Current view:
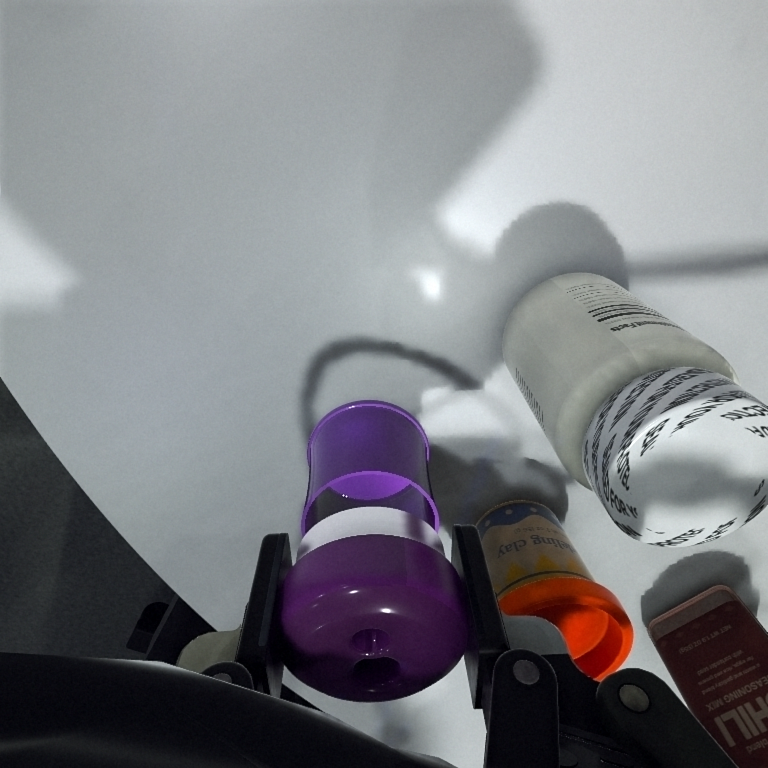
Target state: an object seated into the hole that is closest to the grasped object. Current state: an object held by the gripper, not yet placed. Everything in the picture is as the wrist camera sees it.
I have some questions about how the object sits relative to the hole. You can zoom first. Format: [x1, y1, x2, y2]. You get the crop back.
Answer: [160, 338, 590, 768]
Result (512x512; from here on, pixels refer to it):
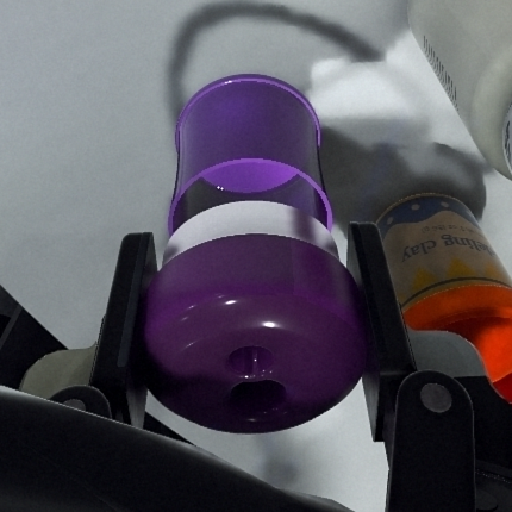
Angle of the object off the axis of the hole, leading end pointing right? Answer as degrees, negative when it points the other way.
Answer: 0
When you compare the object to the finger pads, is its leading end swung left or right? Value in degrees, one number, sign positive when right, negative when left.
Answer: 0
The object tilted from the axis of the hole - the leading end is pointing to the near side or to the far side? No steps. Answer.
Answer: Near side
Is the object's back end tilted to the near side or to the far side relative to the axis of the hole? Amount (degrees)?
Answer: Far side, 5°
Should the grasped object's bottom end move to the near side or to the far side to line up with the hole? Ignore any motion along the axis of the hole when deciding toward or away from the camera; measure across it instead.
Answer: Far side
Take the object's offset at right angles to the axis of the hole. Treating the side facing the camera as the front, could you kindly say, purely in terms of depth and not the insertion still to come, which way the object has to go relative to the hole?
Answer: Toward the back
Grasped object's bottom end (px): [251, 265]
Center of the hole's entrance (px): [250, 225]
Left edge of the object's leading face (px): [162, 268]
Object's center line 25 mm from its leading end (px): [254, 368]
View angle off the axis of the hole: 41°
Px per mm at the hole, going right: 3.8
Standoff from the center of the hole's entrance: 23.1 mm
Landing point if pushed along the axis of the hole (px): [249, 199]
